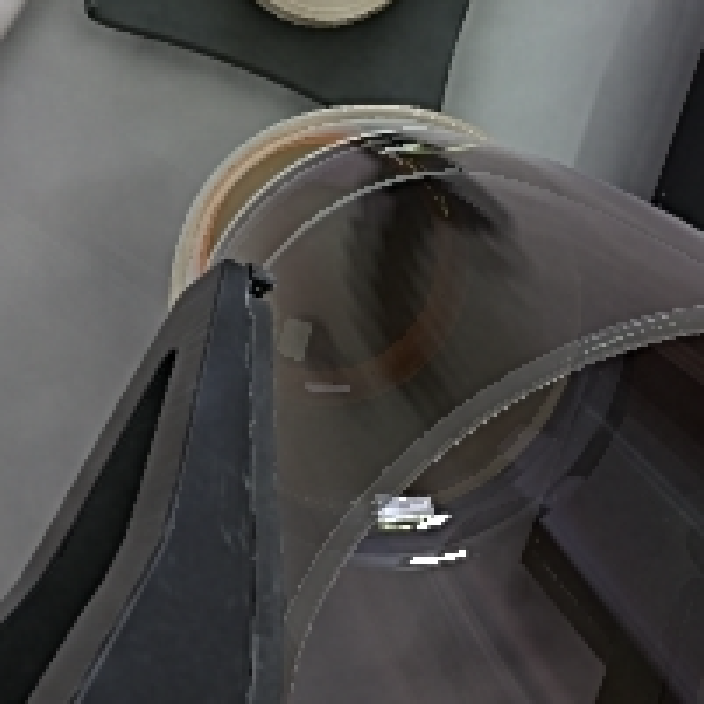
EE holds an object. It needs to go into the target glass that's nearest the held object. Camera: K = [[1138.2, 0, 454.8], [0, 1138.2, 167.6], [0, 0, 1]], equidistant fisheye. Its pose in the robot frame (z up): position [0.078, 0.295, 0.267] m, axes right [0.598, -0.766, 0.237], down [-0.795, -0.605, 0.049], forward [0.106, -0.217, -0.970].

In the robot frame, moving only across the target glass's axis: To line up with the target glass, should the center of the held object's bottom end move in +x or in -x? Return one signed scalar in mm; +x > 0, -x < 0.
-1.0

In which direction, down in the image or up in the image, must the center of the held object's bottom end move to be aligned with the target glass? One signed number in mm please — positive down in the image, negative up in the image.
2.7

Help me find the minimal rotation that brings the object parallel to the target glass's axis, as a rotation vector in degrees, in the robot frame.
[-13, 6, 0]

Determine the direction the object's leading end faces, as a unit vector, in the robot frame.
[0.11, 0.23, -0.97]

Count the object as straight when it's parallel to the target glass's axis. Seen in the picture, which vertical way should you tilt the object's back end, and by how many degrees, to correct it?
Up, 13°

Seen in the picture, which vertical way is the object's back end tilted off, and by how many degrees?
Down, 13°

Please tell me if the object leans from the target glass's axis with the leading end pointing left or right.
left

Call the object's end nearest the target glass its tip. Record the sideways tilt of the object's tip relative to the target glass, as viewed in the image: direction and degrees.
Left, 6°
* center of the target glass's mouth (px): (382, 318)
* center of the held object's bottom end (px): (396, 328)
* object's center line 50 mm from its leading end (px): (528, 504)
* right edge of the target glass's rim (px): (573, 309)
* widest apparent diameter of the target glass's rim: 396 px
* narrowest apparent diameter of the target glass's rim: 383 px
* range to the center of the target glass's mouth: 19.2 cm
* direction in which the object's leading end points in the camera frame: [-0.34, -0.27, 0.90]

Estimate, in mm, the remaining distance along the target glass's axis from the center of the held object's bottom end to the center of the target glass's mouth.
Hard to tell when looking along the axis: probably 8 to 28 mm. A side view would help.
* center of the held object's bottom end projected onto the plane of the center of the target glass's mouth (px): (370, 302)
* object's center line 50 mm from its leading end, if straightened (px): (485, 415)
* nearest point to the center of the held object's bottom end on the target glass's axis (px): (409, 345)
